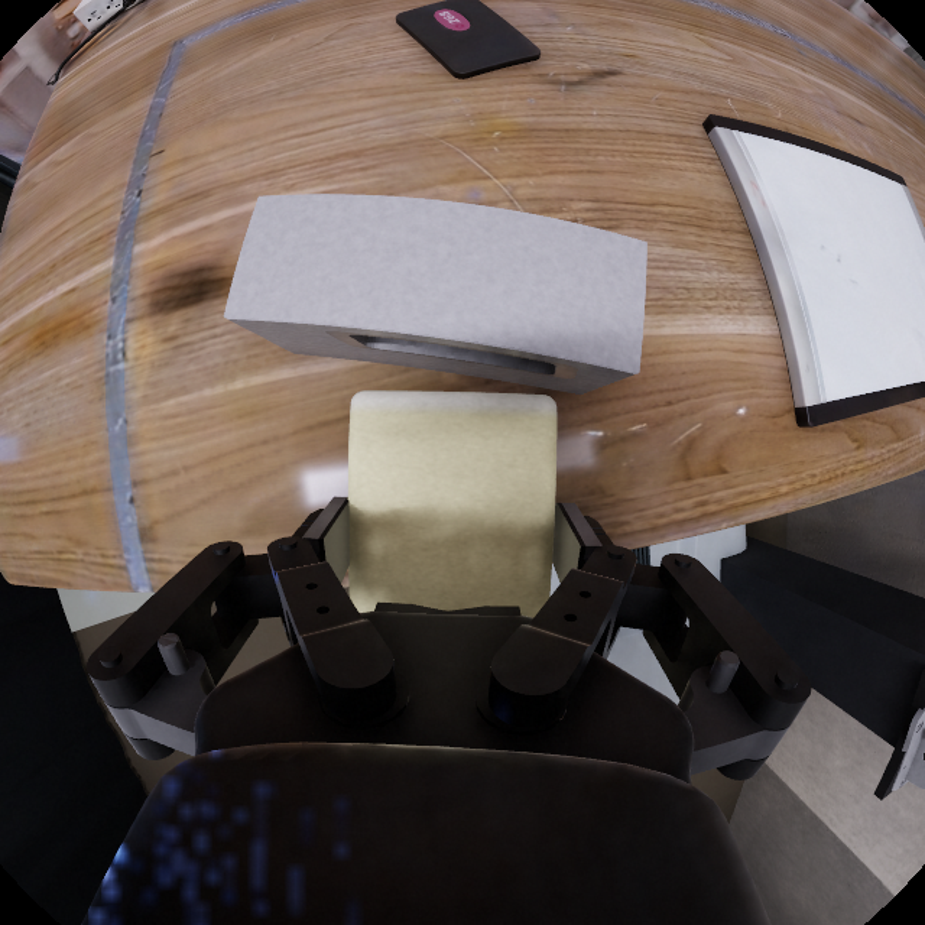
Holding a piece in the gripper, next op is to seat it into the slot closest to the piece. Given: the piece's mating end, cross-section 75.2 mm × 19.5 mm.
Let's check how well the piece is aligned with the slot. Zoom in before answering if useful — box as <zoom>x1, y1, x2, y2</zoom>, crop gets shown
<zoom>240, 230, 720, 710</zoom>
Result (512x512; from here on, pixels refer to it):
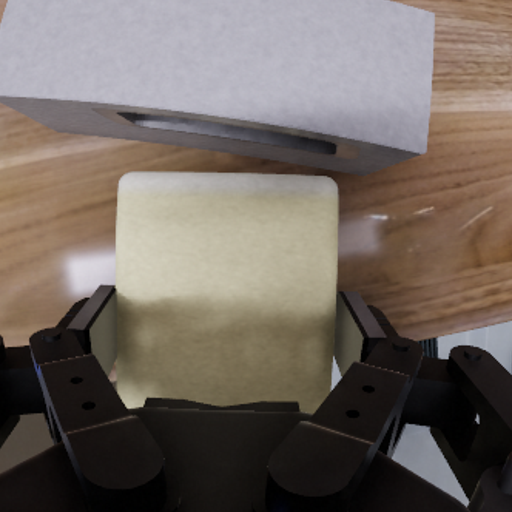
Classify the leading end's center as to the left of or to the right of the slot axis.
right
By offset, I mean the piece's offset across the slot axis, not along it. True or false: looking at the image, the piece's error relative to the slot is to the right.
True
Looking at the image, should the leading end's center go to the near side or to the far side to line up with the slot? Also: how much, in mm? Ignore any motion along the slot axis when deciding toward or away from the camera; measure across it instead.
Unclear from this view: probably between 8.0 mm to the near side and 3.0 mm to the far side. A closer look or another angle would help.
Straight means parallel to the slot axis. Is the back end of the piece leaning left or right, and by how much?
Right, 7°
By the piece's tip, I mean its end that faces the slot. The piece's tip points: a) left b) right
a
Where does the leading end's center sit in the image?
(232, 175)
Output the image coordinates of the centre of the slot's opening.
(230, 132)
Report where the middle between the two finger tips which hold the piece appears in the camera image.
(228, 313)
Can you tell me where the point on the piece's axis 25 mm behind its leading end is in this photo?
(230, 249)
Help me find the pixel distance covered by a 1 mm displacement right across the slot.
2.9
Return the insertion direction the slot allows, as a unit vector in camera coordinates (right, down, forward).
[0.15, -0.99, -0.05]
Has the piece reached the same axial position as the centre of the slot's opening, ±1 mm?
no
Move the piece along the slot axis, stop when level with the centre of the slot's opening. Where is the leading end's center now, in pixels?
(239, 133)
